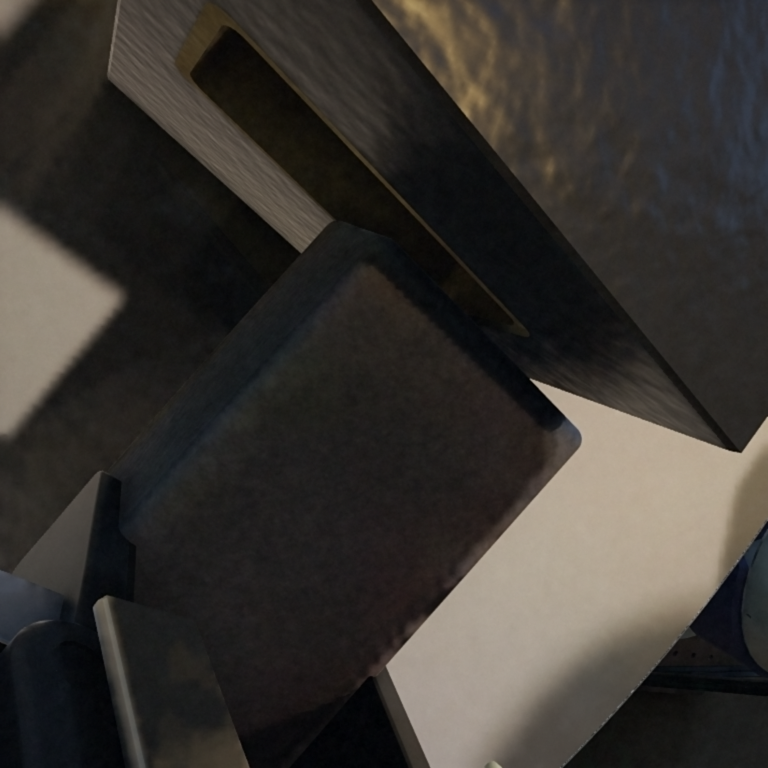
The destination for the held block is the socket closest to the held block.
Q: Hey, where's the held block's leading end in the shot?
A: [463, 325]
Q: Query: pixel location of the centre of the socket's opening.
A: [350, 199]
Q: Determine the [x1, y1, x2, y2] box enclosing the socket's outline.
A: [186, 18, 520, 327]
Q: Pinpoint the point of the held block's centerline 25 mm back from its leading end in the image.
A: [362, 438]
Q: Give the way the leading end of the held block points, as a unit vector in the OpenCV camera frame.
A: [0.66, -0.75, -0.02]
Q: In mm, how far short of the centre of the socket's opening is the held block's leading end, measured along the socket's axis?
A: 2.1 mm
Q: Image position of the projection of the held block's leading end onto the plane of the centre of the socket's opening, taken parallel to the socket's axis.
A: [471, 315]
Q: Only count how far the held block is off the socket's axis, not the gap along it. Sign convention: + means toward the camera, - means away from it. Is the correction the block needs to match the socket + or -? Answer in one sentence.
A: The correction is +.
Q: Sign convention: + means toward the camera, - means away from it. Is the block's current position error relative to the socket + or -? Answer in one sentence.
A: The error is -.
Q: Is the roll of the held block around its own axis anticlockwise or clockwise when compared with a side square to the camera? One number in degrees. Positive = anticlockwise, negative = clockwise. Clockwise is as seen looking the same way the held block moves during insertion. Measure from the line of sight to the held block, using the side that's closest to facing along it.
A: -29
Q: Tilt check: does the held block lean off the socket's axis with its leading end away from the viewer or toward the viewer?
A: Toward
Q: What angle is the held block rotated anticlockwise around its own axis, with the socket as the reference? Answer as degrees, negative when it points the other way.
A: 0
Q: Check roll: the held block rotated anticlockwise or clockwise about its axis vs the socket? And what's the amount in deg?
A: 0 degrees
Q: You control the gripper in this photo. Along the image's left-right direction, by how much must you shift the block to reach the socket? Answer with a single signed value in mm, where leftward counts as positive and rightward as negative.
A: +25.9 mm
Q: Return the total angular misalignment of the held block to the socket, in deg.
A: 7
